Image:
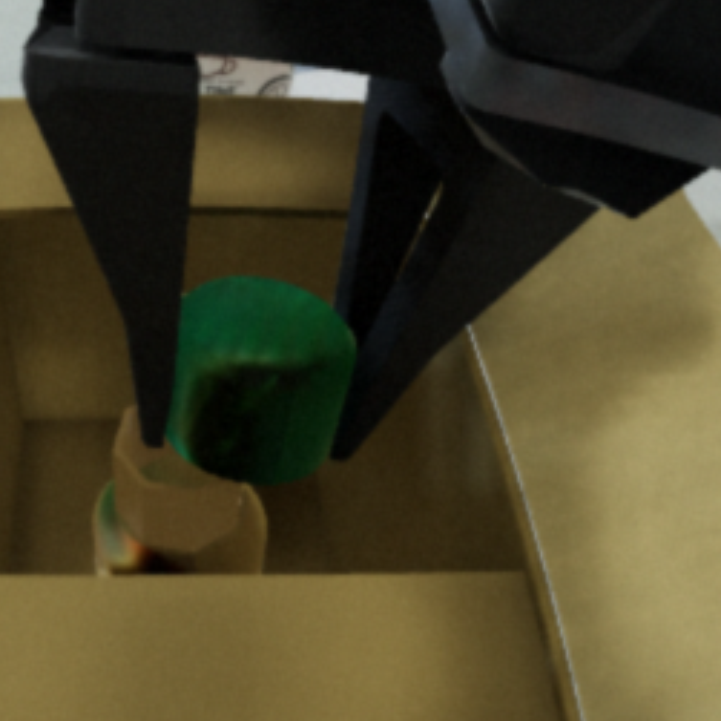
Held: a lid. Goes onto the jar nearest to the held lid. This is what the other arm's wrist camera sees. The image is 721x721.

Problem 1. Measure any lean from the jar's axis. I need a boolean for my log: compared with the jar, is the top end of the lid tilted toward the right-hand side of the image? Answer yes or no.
yes
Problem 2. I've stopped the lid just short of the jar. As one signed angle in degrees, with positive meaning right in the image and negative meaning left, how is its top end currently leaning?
4°
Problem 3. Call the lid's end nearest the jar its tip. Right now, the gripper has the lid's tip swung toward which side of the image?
Left
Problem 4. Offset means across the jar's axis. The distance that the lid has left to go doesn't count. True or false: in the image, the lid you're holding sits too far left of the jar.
False
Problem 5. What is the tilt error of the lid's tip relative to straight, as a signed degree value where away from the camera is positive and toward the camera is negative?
-7°
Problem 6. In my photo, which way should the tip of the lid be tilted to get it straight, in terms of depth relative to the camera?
Away from the camera
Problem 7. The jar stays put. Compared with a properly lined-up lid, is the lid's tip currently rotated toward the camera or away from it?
The tip is rotated 7° toward the camera.
